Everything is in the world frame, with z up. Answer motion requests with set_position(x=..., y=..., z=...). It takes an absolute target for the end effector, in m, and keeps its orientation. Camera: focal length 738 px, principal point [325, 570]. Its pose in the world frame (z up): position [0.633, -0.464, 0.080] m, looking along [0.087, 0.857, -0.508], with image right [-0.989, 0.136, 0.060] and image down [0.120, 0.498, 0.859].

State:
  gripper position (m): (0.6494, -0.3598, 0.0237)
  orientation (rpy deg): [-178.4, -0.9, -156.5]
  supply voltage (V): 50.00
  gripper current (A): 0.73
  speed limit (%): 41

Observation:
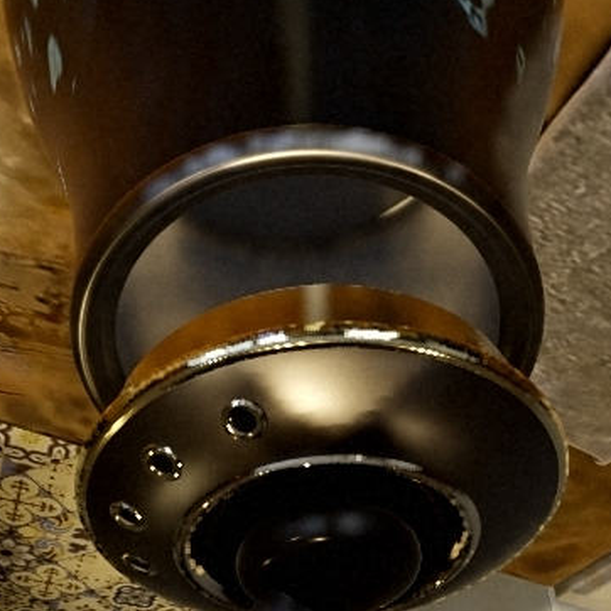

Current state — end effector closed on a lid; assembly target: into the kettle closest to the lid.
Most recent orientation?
[-178.4, -0.9, -156.5]
